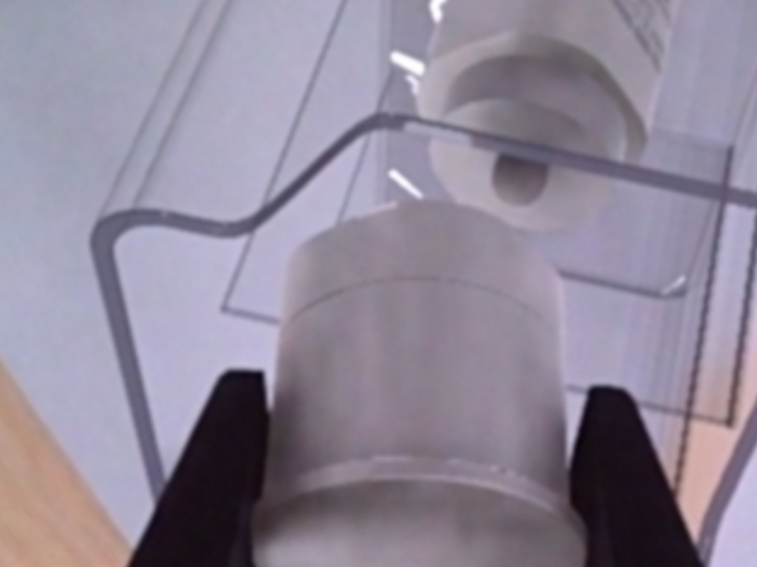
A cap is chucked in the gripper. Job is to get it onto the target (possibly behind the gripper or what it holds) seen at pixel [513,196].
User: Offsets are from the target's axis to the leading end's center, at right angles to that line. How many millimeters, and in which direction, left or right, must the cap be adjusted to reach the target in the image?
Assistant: 5.6 mm, right
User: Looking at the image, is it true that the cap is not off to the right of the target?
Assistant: Yes
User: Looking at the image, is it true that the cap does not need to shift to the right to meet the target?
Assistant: No
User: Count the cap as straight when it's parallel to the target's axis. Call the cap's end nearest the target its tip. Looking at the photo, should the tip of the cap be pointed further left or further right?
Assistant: It should be pointed further right.
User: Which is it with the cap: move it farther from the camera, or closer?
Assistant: Move it farther from the camera, 7.8 mm.
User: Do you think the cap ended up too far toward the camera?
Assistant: Yes
